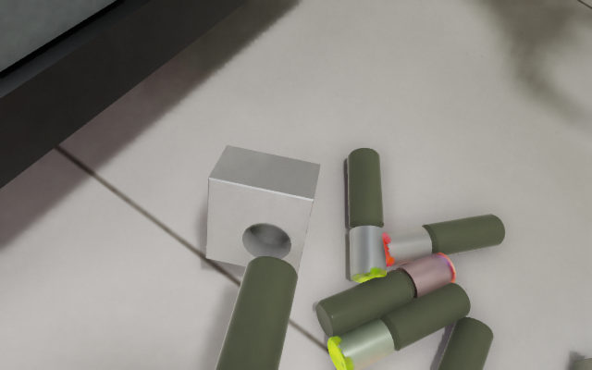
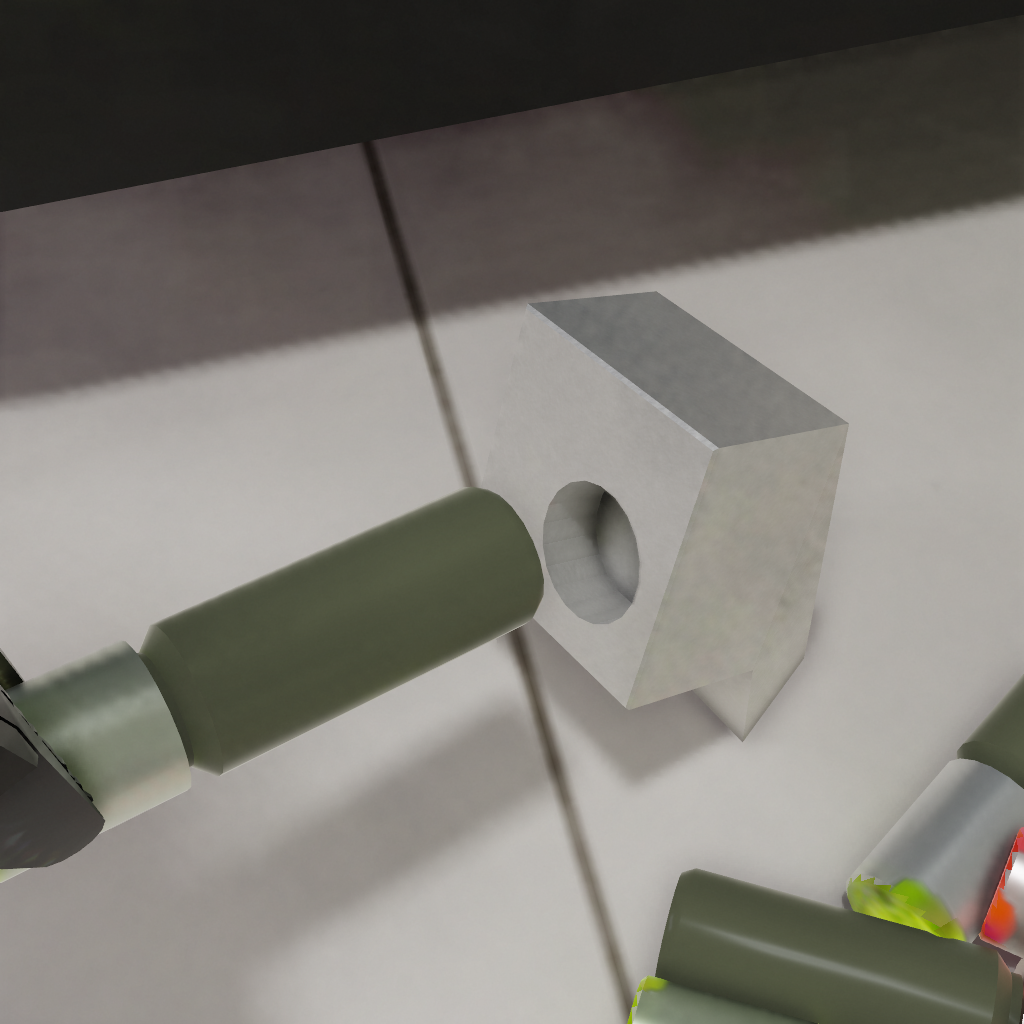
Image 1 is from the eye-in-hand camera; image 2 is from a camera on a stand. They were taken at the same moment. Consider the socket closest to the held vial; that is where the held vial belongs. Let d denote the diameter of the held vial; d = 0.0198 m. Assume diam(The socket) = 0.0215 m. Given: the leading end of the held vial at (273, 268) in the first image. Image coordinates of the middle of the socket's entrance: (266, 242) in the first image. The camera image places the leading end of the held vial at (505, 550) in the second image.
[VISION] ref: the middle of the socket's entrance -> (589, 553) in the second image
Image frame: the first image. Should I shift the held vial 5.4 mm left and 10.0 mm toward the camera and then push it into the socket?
No. That move goes the wrong way. Tilt the held vial's rear end 16° toward the camera, pivoting on its leading end. Move the held vial 5.4 mm left and 10.0 mm away from the camera. Then slide it straight in.
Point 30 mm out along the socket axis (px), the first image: (250, 295)
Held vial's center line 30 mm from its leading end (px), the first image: (252, 347)
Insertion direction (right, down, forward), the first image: [0.15, -0.56, 0.82]
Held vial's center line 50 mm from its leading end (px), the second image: (159, 712)
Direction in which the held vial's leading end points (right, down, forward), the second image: [0.82, -0.37, 0.43]
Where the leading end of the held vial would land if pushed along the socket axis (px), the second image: (632, 522)
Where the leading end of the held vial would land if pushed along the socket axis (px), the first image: (283, 229)

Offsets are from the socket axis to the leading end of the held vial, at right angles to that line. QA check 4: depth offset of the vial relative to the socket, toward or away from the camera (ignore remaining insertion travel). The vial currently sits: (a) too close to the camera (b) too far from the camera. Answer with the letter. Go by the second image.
a

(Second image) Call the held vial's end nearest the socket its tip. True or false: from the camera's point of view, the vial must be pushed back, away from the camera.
True
